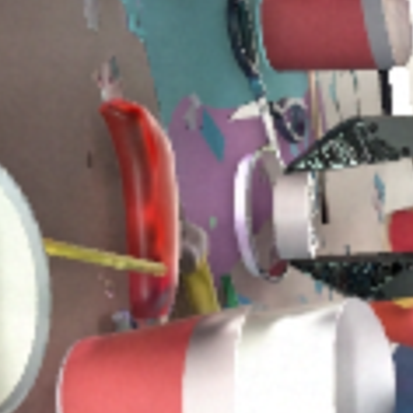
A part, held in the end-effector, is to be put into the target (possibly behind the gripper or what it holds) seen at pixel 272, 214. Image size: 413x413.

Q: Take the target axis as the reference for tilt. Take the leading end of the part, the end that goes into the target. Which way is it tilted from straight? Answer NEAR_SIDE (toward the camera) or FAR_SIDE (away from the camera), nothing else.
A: NEAR_SIDE
